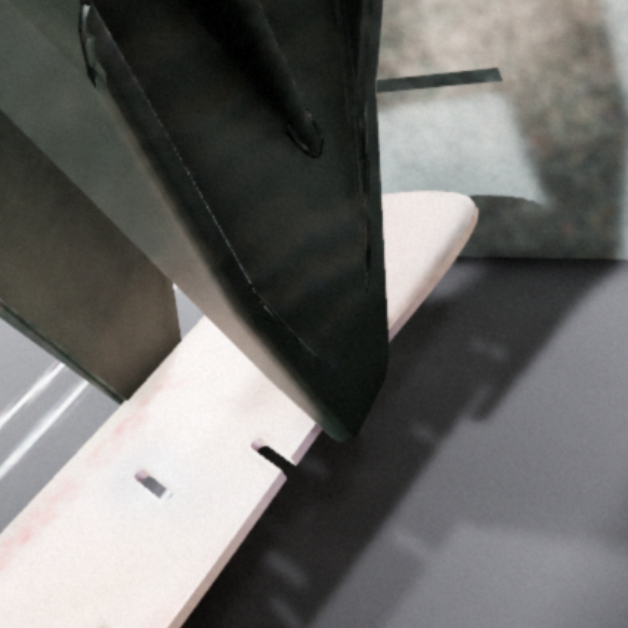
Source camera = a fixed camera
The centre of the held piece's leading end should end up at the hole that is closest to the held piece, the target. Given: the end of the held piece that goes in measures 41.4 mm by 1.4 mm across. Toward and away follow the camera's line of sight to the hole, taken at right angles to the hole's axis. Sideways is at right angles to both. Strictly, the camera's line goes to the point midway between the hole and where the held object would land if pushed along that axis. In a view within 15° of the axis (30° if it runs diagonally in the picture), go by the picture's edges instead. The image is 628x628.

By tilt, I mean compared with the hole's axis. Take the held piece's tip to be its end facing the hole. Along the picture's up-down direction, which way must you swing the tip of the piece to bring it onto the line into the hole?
Downward
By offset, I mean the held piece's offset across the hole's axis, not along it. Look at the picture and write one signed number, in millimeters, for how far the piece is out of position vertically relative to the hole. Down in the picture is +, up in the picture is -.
+13.6 mm
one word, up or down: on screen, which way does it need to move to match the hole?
up
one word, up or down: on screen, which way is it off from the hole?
down
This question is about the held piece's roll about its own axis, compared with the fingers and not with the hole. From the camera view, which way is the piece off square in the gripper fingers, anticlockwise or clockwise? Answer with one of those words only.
clockwise
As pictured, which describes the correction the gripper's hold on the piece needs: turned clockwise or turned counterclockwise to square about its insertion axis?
It needs to be turned counterclockwise.
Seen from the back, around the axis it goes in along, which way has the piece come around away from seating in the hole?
Counterclockwise
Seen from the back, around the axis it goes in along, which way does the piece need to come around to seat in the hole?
Clockwise
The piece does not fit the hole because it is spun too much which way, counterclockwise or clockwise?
counterclockwise
